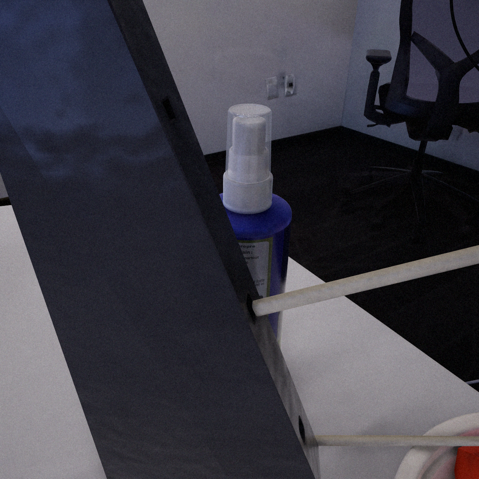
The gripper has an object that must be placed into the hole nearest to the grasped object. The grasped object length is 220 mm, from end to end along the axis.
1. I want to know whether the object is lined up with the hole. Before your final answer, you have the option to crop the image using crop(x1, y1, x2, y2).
crop(210, 260, 310, 360)
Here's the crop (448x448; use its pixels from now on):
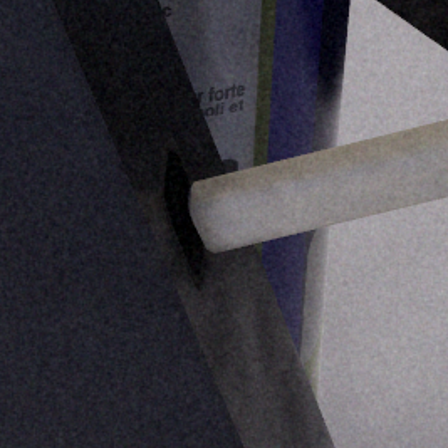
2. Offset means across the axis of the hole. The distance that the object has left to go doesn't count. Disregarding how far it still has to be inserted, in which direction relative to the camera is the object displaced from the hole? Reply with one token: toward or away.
toward
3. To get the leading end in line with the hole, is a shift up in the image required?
yes
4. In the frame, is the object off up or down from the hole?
down
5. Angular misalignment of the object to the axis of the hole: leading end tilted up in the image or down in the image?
down
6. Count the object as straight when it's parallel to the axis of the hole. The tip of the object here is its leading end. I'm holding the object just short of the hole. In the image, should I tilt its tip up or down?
Up
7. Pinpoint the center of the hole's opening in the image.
(184, 211)
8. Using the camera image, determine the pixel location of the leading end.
(199, 218)
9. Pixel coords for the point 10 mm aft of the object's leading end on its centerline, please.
(321, 189)
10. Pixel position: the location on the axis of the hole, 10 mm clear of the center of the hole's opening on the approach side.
(305, 187)
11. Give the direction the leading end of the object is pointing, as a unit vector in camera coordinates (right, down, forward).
[-0.92, 0.27, 0.28]
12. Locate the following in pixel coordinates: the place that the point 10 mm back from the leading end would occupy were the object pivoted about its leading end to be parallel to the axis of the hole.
(324, 194)
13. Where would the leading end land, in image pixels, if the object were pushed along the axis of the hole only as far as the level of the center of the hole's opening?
(177, 223)
